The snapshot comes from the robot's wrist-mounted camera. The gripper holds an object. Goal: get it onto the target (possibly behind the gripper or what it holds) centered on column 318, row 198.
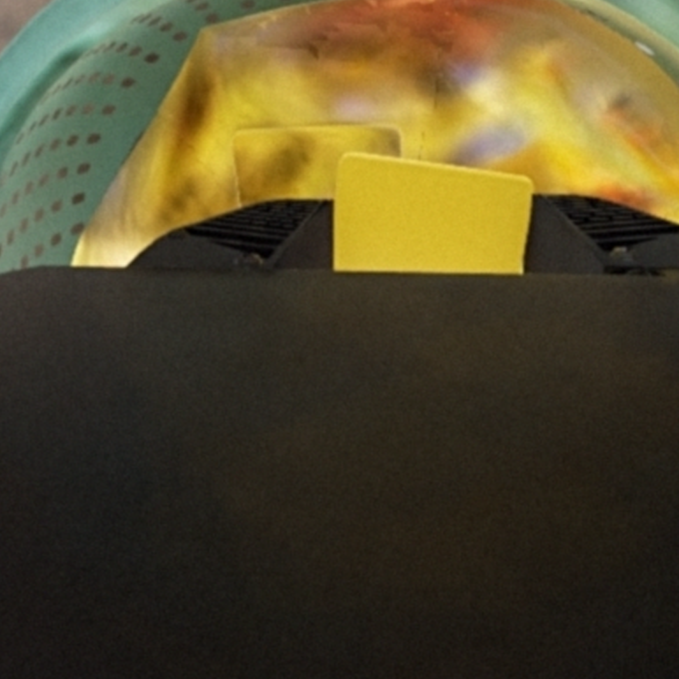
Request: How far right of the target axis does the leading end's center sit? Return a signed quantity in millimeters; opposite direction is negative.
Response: 25.6

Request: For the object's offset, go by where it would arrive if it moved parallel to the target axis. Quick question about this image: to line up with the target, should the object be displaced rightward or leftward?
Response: It should be displaced leftward.

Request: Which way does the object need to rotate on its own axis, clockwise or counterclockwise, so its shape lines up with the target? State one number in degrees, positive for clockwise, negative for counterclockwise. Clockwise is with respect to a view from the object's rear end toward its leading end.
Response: -9

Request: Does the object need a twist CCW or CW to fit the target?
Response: It needs a 9° twist CCW.

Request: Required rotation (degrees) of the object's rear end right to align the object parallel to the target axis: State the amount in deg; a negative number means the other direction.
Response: 3

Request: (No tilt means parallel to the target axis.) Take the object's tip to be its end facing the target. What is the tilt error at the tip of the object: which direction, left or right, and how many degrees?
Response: Right, 3°

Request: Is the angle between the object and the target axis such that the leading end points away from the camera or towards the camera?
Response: Away

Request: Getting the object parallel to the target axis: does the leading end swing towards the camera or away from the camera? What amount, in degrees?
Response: 14° towards
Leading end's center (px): x=427, y=237
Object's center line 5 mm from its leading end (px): x=427, y=242
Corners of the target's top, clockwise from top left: x=228, y=138, x=400, y=131, x=405, y=256, x=245, y=259
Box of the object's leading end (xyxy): [326, 150, 532, 321]
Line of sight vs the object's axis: 12°
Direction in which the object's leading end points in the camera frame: [0.00, -0.25, 0.97]
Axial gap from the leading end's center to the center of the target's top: 19.1 mm
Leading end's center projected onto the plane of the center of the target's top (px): x=428, y=201
